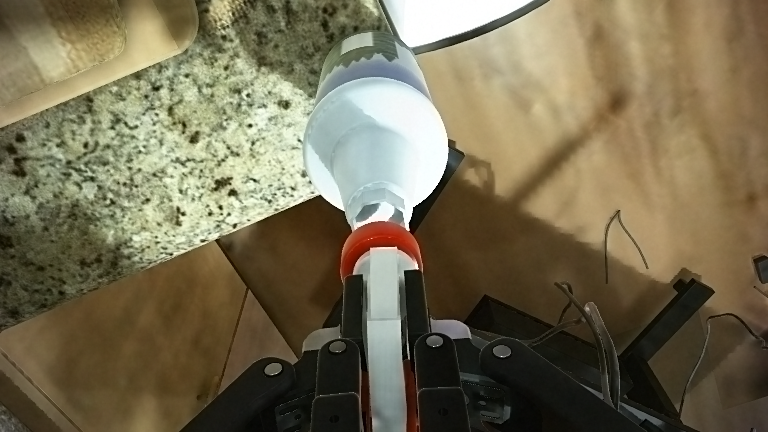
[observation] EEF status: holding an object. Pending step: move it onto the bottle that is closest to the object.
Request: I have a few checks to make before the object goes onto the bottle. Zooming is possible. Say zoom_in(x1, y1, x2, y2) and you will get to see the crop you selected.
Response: zoom_in(220, 112, 540, 432)
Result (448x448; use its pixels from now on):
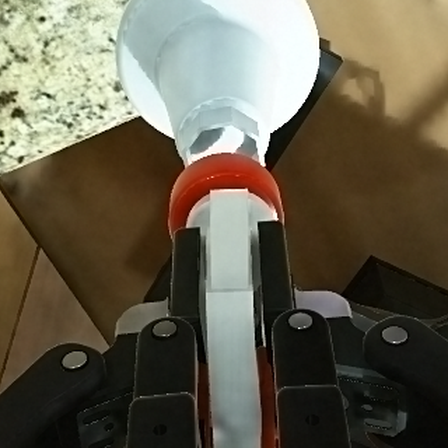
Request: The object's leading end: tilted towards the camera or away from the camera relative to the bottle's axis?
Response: Away
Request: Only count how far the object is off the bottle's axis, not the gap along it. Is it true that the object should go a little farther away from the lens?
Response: No
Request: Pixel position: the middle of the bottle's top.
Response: (223, 159)
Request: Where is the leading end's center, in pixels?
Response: (225, 203)
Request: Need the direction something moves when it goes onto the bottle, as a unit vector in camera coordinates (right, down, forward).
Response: [-0.03, -0.47, 0.88]
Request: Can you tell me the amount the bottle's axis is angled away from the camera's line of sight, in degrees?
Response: 29.1 deg
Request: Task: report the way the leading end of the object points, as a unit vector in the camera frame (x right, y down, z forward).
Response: [-0.03, -0.35, 0.94]
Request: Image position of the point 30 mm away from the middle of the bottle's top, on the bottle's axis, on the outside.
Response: (226, 208)
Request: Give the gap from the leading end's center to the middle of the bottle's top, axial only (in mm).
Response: 23.7 mm
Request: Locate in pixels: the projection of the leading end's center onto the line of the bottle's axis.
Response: (225, 197)
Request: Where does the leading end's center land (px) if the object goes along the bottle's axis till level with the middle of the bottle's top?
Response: (223, 165)
